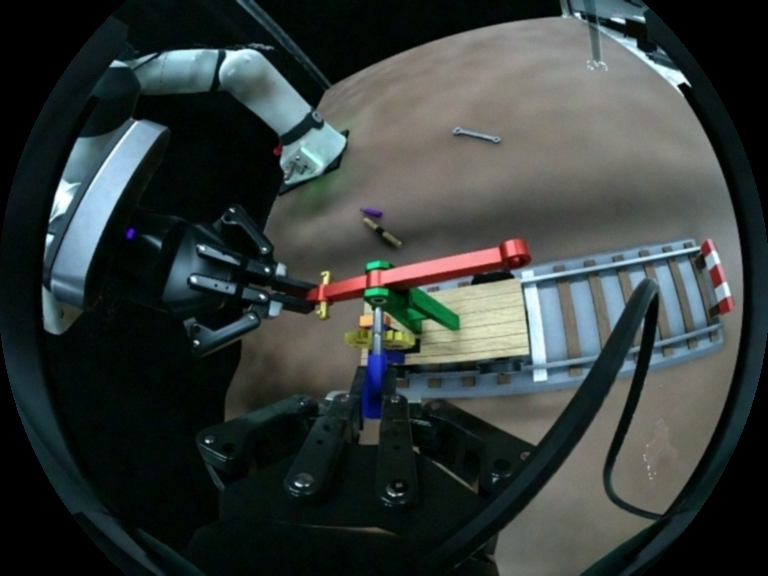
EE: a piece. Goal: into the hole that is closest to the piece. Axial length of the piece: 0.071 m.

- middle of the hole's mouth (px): (378, 300)
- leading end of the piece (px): (378, 308)
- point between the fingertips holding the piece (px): (377, 382)
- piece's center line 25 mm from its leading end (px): (377, 345)
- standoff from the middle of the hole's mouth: 8.3 mm
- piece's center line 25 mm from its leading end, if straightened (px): (377, 345)
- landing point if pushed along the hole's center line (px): (379, 296)
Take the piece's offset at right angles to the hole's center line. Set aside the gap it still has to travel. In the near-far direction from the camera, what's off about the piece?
It's too near the camera.
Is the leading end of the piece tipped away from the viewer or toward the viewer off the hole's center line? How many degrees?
2° toward
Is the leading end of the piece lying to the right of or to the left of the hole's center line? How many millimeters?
0.2 mm right
